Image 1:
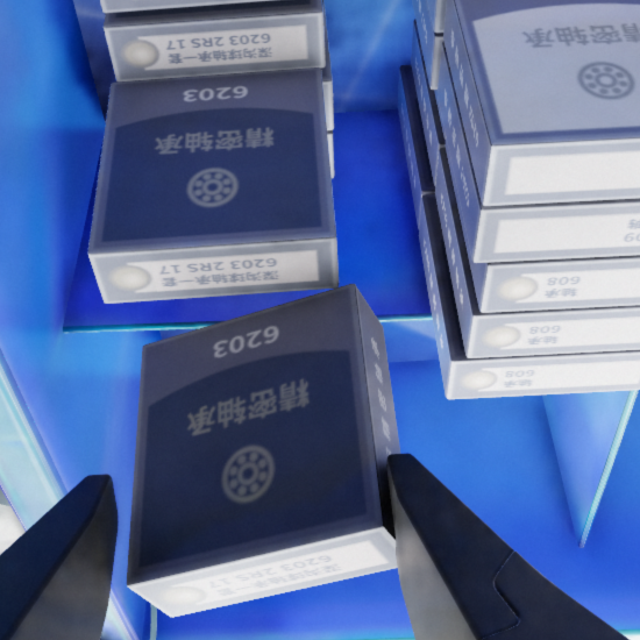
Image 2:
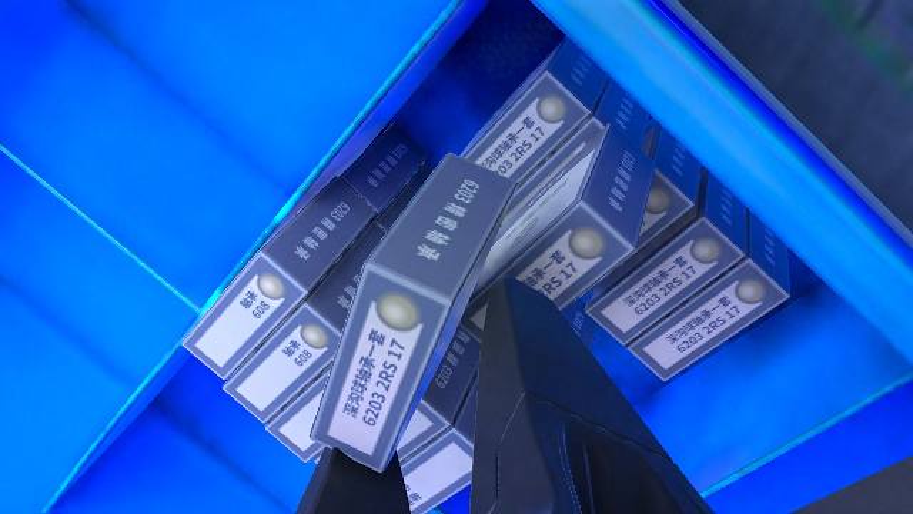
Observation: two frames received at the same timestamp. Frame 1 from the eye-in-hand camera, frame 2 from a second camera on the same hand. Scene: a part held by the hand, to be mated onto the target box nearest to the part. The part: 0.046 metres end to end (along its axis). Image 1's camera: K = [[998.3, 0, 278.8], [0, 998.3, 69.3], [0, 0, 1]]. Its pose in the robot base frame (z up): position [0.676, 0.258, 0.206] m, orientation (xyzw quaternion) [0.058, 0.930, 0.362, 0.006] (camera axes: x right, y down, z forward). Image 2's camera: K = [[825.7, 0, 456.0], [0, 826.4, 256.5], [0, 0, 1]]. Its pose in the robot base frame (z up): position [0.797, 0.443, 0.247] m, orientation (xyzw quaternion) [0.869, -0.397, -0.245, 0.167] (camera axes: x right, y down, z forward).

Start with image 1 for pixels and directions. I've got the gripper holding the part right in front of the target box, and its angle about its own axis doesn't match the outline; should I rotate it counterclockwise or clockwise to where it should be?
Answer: Rotate it 20° clockwise.
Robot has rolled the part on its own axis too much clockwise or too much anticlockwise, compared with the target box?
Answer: anticlockwise
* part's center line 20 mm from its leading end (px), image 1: [265, 429]
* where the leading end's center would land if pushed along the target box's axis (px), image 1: [258, 157]
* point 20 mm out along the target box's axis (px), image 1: [237, 232]
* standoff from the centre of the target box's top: 47 mm
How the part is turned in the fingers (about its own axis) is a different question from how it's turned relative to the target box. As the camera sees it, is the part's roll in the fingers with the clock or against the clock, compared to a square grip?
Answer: against the clock
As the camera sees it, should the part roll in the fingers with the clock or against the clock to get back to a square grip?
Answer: with the clock
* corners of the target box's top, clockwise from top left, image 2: [545, 67], [593, 113], [480, 222], [437, 182]
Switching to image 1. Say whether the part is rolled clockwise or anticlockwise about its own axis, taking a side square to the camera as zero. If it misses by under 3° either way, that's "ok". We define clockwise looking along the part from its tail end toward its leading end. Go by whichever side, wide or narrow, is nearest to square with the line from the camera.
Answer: anticlockwise
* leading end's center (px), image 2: [450, 249]
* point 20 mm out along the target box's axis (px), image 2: [491, 180]
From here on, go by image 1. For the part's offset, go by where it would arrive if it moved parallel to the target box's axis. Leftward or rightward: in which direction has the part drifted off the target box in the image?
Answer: Rightward
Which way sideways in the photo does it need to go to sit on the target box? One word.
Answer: left
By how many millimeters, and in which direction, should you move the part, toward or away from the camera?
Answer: 2 mm away from the camera
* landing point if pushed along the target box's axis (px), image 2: [503, 166]
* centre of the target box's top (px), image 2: [511, 149]
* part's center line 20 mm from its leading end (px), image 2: [421, 299]
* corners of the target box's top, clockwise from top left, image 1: [134, 146], [334, 132], [335, 180], [145, 193]
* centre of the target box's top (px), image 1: [237, 163]
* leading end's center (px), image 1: [262, 334]
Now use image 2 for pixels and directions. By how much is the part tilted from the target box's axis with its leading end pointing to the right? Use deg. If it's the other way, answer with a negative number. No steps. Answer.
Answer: 0
